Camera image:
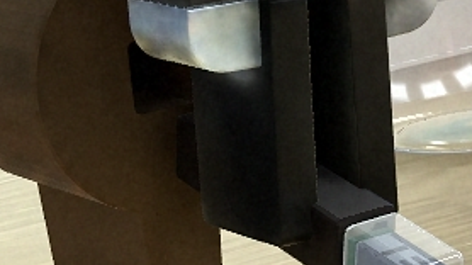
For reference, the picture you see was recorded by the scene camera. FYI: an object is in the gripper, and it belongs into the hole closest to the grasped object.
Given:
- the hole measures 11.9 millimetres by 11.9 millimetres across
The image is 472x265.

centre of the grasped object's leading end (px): (201, 138)
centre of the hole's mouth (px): (163, 72)
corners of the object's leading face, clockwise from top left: (173, 114), (231, 99), (229, 161), (172, 177)
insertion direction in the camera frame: [-0.45, -0.14, 0.88]
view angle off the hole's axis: 29 degrees
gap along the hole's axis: 5.2 mm
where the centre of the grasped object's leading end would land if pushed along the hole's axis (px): (186, 134)

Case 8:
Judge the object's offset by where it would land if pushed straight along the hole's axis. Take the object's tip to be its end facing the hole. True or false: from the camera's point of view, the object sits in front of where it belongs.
False

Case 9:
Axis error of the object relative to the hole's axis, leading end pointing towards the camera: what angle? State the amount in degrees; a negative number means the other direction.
9

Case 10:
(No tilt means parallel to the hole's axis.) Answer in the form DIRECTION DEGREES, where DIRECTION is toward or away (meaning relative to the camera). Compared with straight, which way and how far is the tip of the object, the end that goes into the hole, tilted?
toward 9

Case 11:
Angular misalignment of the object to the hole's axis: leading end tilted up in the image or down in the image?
up

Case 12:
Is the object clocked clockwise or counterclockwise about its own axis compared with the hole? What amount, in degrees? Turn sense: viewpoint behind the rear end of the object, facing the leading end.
0 degrees

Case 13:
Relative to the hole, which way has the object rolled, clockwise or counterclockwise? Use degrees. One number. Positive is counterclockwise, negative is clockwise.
0

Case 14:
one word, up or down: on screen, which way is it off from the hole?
down
